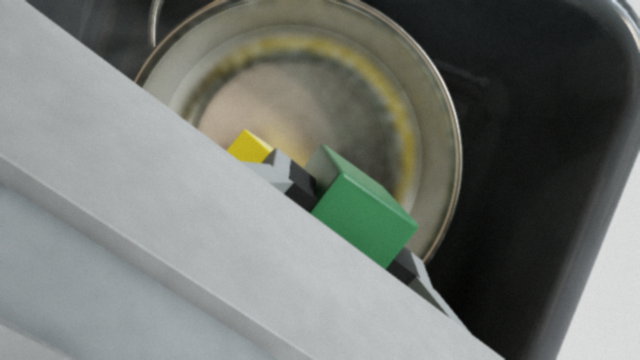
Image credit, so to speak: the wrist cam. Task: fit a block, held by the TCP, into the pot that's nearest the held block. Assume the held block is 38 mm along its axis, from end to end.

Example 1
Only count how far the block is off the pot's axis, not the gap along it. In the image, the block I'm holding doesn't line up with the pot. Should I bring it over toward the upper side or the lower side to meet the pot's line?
upper
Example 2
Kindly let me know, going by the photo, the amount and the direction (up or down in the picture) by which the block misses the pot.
Down, 14 mm
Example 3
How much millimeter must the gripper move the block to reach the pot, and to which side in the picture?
9 mm to the left
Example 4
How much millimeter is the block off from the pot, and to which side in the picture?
9 mm to the right
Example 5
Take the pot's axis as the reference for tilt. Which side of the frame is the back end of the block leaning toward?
Right
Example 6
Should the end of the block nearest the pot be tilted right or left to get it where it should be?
right
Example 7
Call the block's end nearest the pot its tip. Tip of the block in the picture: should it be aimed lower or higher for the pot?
lower
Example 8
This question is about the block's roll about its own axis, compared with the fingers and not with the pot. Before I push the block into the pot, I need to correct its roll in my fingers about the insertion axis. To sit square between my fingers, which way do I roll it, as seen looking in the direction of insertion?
Clockwise
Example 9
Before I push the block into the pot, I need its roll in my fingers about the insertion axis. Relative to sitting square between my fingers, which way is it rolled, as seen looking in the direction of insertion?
Counterclockwise
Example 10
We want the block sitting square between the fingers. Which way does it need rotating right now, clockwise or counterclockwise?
It needs rotating clockwise, by 3°.
